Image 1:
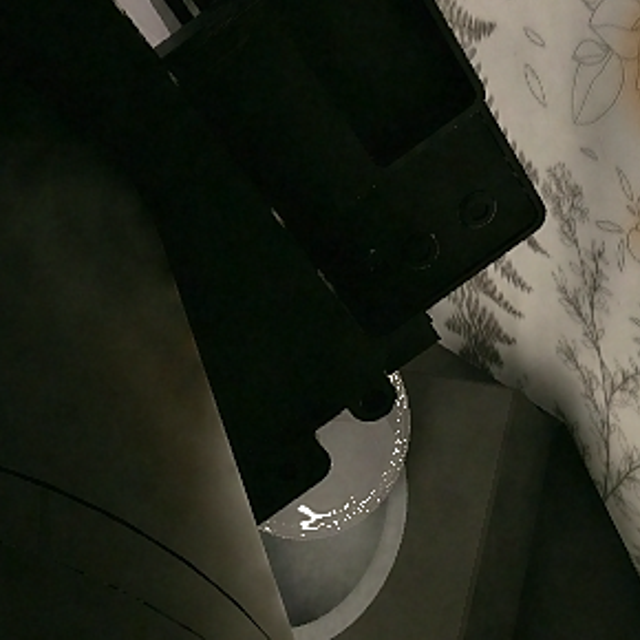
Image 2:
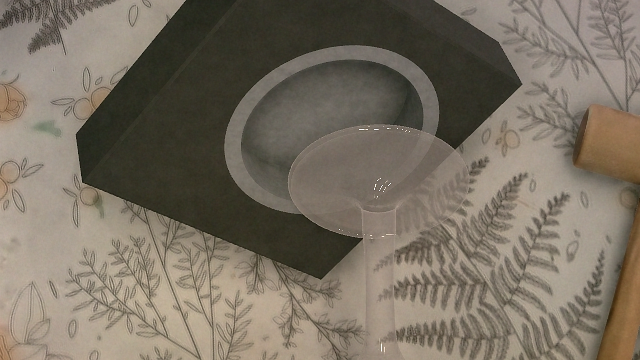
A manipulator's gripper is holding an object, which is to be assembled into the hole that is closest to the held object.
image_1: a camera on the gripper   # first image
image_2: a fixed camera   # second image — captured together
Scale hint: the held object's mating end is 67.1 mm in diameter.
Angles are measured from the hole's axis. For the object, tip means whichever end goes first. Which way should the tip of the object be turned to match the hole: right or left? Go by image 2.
Left

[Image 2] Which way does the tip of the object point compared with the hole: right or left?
Right

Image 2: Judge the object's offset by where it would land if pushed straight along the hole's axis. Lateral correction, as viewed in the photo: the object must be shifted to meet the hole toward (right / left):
Left

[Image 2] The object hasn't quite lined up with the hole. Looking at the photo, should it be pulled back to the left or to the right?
It should be pulled back to the left.

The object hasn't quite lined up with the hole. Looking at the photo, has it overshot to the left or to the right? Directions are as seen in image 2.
It has overshot to the right.

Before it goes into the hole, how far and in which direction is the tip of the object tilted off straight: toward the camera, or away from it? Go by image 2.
4° toward the camera

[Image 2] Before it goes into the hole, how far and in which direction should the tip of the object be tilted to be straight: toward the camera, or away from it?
4° away from the camera

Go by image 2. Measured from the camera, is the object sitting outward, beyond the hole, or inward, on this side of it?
Outward
